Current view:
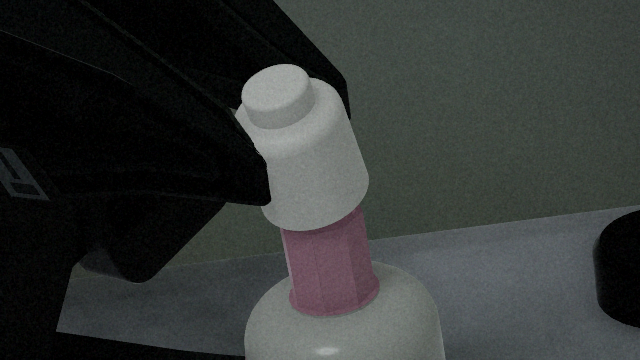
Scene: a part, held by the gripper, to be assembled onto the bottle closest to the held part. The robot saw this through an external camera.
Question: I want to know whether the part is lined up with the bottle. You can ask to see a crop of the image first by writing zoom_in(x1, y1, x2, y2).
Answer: zoom_in(200, 0, 460, 260)
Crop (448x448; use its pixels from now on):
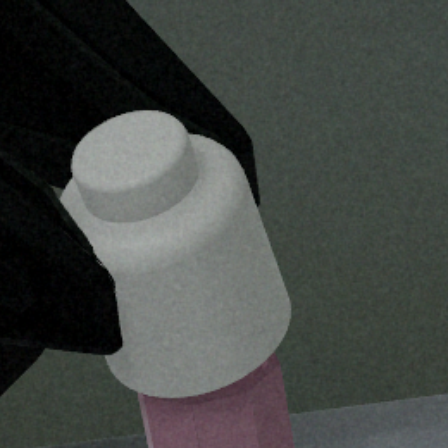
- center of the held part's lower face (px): [197, 328]
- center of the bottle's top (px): [205, 366]
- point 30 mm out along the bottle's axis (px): [164, 145]
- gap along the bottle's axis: 5 mm
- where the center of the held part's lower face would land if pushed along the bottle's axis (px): [204, 366]
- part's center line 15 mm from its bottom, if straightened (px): [177, 219]
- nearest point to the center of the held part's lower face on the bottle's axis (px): [198, 329]

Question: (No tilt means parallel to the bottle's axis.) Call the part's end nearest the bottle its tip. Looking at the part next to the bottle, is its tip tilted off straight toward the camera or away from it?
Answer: Its tip is tilted off away from the camera.

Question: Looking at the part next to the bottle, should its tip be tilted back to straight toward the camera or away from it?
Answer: Its tip should be tilted back toward the camera.

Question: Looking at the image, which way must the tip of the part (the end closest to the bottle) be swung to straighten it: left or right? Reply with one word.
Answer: left

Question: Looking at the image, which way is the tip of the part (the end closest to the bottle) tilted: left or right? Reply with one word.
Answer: right

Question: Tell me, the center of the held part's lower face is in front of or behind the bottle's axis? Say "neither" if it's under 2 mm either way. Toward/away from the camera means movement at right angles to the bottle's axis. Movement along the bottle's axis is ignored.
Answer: neither
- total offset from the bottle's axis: 0 mm
